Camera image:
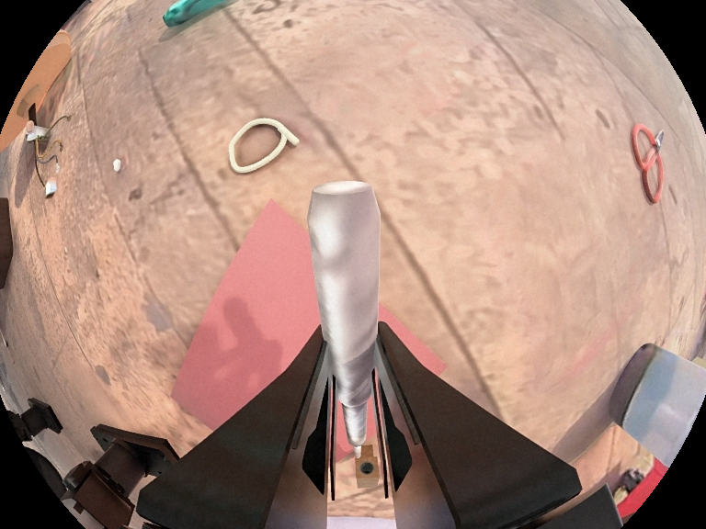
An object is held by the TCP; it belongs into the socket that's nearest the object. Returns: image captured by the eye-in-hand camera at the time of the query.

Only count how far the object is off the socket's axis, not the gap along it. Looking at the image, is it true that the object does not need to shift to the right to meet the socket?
No
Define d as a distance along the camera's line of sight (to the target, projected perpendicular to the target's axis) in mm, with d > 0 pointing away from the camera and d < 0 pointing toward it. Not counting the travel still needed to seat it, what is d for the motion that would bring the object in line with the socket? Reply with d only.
-7.2
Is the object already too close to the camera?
No
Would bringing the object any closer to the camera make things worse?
No
